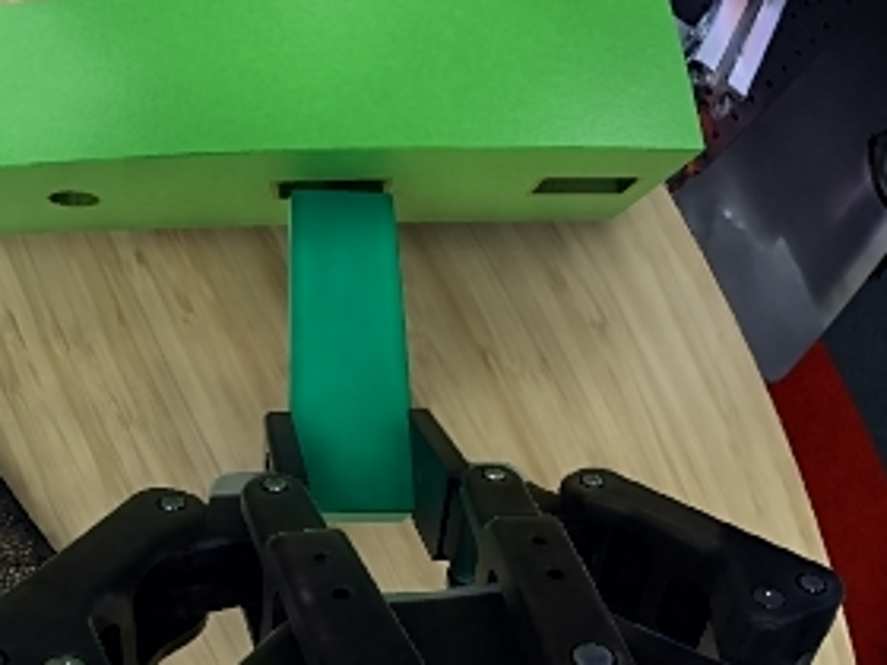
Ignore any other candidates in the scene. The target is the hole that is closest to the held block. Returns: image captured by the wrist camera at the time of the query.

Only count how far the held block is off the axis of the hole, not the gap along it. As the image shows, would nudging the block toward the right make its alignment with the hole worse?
Yes
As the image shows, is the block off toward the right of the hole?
Yes
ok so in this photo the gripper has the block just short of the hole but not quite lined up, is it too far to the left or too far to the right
too far to the right
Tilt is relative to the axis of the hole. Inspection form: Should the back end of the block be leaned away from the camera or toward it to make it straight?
The back end should be leaned 20° away from the camera.
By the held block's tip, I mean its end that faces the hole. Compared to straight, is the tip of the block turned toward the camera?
No
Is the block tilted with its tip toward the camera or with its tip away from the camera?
It's tilted 20° with its tip away from the camera.
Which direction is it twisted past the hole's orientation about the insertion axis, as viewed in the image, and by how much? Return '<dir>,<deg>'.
clockwise,6
